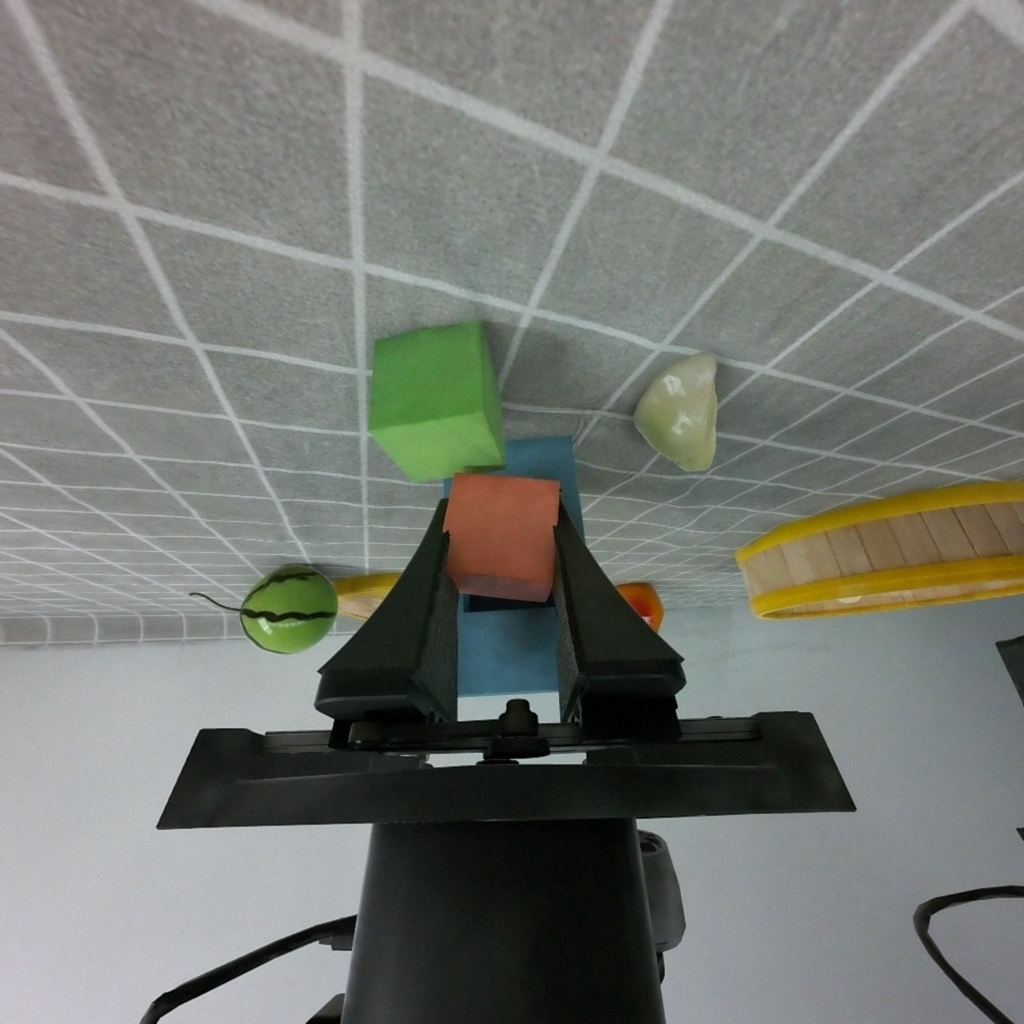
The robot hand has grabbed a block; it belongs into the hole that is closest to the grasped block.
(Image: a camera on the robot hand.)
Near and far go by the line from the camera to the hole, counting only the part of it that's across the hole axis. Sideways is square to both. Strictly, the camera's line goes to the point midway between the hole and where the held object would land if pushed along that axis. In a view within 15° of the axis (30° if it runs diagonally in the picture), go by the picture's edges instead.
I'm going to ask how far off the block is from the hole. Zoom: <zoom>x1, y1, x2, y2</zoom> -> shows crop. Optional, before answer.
<zoom>410, 420, 620, 630</zoom>
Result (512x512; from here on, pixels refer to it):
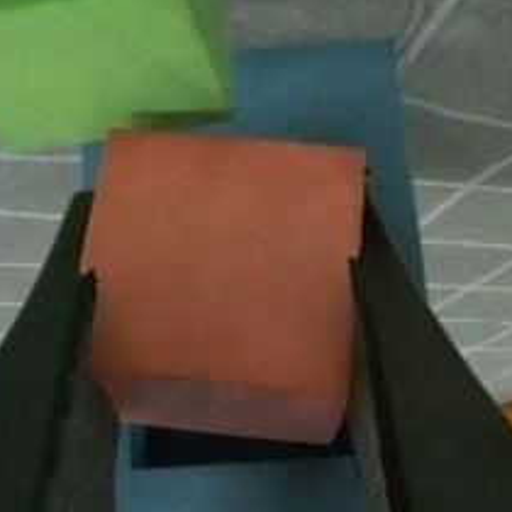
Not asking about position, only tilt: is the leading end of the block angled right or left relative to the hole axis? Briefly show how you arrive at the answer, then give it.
Leading end at (231, 329)
30 mm back along its center line: (221, 264)
If it were straight, that would be at (196, 269)
The difference has a component of 24.3 px right
At about 7.59 px/mm, that's 24.3 / 7.59 = 3.2 mm
Its back end leans asin(3.2 / 30) = 6° that way, so its leading end points left
So: left
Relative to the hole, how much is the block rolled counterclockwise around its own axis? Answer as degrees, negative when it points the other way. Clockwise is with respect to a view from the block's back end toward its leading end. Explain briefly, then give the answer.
Across its leading end, its midline runs from (124, 319) to (340, 340)
Matched to the hole, that would run from (122, 336) to (339, 322)
So it's rolled about 9° clockwise
So: -9
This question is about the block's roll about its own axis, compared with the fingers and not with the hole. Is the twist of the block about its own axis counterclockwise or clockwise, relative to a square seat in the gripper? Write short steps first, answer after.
Across its leading end, its midline runs from (124, 319) to (340, 340)
Square in the fingers, that would run from (122, 333) to (340, 325)
So it's rolled about 8° clockwise
So: clockwise
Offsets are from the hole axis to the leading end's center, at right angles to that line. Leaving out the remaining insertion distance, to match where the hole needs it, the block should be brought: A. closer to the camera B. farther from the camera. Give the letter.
A
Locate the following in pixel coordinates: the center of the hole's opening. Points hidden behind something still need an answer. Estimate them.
(238, 353)
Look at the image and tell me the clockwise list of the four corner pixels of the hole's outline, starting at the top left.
(128, 263), (339, 242), (361, 454), (130, 472)
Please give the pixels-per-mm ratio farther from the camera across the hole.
5.8
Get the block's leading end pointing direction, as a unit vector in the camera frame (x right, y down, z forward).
[0.02, 0.39, 0.92]
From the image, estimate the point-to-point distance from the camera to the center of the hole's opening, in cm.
15.7 cm
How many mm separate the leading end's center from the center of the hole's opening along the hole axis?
6.0 mm
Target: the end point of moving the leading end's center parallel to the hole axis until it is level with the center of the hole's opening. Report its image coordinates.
(236, 338)
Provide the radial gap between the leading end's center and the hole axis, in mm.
2.6
